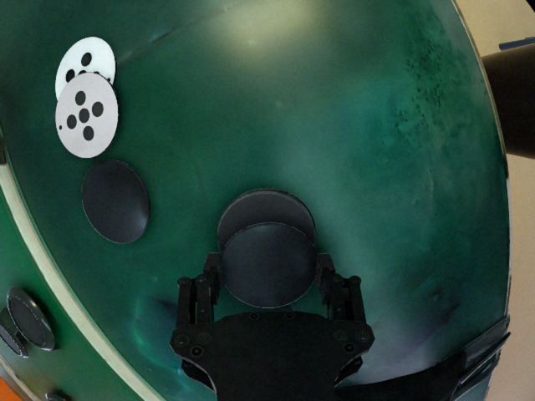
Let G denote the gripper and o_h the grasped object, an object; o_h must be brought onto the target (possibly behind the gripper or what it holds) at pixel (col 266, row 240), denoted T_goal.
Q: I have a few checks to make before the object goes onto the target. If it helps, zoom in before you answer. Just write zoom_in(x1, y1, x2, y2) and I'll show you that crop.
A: zoom_in(160, 150, 400, 390)
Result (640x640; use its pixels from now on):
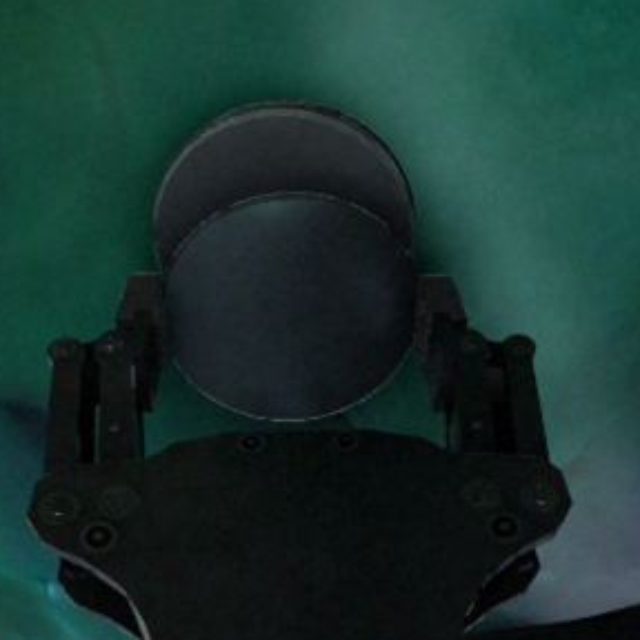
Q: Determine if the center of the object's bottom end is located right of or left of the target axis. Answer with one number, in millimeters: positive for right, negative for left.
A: 3.7
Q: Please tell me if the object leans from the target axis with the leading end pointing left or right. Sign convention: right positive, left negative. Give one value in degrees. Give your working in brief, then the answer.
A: Leading end at (291, 312)
10 mm back along its center line: (293, 335)
If it were straight, that would be at (289, 334)
The difference has a component of 3.9 px right
At about 4.36 px/mm, that's 3.9 / 4.36 = 0.9 mm
Its rear end leans asin(0.9 / 10) = 5° that way, so its leading end points left
Answer: -5
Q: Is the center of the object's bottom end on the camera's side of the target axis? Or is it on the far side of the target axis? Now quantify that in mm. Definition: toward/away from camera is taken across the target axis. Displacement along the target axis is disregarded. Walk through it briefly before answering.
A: Leading end at (291, 312), target at (282, 241)
Gap along the axis ≈ 4.5 mm
Pushed straight on, it lands at (291, 304)
Its miss has a component of 61.0 px away from the camera
Scale that way ≈ 3.68 px/mm
Offset = 61.0 / 3.68 = 16.6 mm
Answer: 16.6 mm to the far side
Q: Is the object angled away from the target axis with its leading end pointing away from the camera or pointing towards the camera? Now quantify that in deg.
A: 1° towards
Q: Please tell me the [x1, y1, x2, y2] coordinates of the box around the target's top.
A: [152, 111, 415, 353]
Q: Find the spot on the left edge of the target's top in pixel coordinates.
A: (151, 227)
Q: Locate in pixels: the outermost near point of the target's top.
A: (295, 111)
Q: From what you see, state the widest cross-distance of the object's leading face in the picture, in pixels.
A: 260
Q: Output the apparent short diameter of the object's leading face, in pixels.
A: 220
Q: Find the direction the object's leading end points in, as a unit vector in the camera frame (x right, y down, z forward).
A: [-0.04, -0.29, 0.96]
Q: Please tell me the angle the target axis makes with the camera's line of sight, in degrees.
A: 24
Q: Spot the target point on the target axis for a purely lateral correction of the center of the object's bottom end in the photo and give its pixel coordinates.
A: (281, 249)
